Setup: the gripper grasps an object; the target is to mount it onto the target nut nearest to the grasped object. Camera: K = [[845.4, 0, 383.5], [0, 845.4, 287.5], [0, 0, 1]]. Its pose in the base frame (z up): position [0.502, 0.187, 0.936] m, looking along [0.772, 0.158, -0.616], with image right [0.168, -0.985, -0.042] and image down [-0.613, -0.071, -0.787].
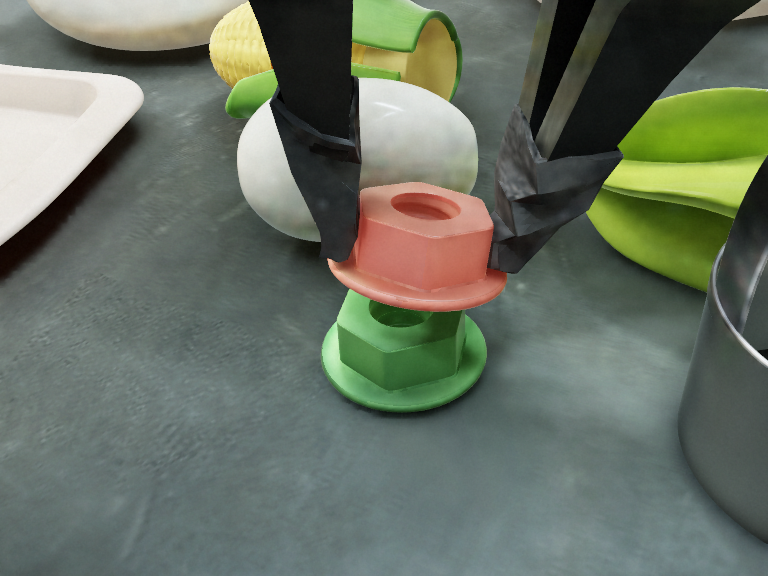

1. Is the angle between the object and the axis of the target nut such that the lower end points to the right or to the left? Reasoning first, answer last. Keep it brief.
Lower end at (416, 269)
10 mm back along its center line: (423, 221)
If it were straight, that would be at (415, 226)
The difference has a component of 8.3 px to the right
At about 5.41 px/mm, that's 8.3 / 5.41 = 1.5 mm
Its upper end leans asin(1.5 / 10) = 9° that way, so its lower end points to the left
So: left
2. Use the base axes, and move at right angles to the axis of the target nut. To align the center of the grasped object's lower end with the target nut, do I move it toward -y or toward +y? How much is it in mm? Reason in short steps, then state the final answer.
Move to the right ≈ -3.1 mm, along [0.16, -0.99, 0.00]
Move further from the camera ≈ 0.6 mm, along [0.99, 0.16, 0.00]
y: -3.1 × -0.99 + 0.6 × 0.16 = 3.2 mm
So: +y, 3.2 mm
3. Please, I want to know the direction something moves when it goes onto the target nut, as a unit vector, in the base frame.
[0.00, 0.00, -1.00]
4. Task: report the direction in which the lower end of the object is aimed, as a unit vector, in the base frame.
[-0.21, 0.12, -0.97]
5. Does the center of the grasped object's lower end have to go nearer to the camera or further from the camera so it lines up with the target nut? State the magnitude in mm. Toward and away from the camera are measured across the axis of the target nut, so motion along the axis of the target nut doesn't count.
further, 0.6 mm
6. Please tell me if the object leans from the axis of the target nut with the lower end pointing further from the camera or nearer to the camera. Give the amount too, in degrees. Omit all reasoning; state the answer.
nearer, 11 degrees
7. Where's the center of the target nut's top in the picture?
(401, 305)
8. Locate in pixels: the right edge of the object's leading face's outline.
(505, 279)
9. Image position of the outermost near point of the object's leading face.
(421, 313)
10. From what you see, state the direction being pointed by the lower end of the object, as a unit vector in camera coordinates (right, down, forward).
[-0.11, 0.88, 0.46]
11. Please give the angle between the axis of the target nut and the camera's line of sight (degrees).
51 degrees
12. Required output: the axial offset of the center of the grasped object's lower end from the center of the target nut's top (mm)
9.3 mm
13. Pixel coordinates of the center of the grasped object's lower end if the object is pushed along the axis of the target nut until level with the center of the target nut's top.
(417, 307)
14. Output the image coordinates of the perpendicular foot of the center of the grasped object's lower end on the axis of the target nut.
(400, 268)
